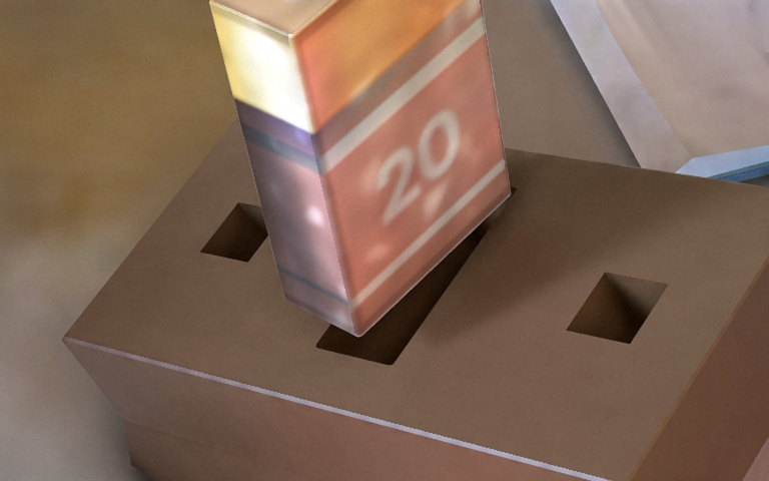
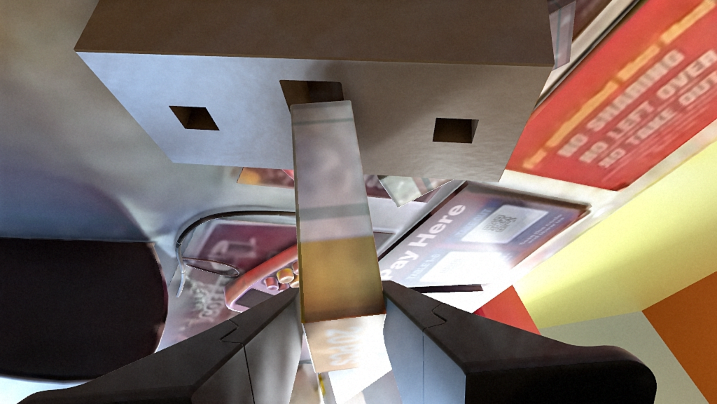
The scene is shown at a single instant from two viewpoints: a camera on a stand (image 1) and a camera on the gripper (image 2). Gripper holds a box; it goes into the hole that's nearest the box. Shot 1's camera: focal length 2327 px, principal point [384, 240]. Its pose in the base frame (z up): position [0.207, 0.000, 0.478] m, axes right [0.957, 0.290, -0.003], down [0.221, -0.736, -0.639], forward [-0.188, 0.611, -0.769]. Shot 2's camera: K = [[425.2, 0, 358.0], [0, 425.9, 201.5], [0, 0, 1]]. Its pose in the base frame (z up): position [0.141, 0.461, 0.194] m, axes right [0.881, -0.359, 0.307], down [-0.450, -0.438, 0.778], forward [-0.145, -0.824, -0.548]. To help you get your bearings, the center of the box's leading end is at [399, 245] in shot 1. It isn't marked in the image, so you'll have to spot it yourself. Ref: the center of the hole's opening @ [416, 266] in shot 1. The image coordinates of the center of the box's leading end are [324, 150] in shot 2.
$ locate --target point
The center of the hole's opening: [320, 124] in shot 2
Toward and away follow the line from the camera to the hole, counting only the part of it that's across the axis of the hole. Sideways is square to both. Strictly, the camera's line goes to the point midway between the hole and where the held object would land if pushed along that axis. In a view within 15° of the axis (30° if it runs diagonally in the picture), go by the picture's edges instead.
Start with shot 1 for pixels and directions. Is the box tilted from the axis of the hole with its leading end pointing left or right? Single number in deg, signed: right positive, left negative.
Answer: -15
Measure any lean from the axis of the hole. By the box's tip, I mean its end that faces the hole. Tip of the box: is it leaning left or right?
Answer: Left.
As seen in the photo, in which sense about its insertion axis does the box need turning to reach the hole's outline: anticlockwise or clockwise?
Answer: anticlockwise
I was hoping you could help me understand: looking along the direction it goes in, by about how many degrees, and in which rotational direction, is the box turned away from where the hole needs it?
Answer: 5° clockwise
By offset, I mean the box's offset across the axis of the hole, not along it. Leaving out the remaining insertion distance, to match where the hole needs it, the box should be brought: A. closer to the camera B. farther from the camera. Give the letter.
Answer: B
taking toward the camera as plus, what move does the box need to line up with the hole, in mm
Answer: -4.1 mm
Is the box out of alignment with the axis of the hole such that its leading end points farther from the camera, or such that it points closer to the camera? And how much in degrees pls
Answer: 7° farther
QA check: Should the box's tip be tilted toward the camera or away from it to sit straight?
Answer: The tip should be tilted 7° toward the camera.
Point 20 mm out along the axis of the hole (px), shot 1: [380, 208]
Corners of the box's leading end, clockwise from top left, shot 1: [282, 298], [435, 158], [512, 194], [360, 339]
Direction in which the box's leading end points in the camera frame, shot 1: [0.15, 0.72, 0.68]
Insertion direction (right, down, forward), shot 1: [0.42, 0.67, 0.61]
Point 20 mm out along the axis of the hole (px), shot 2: [313, 163]
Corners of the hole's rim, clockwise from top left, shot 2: [278, 79], [341, 81], [352, 159], [304, 156]
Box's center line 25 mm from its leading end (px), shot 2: [329, 196]
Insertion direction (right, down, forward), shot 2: [0.11, -0.90, 0.43]
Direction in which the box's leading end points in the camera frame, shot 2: [-0.12, -0.81, 0.57]
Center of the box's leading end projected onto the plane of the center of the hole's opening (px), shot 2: [327, 128]
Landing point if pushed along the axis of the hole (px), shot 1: [419, 278]
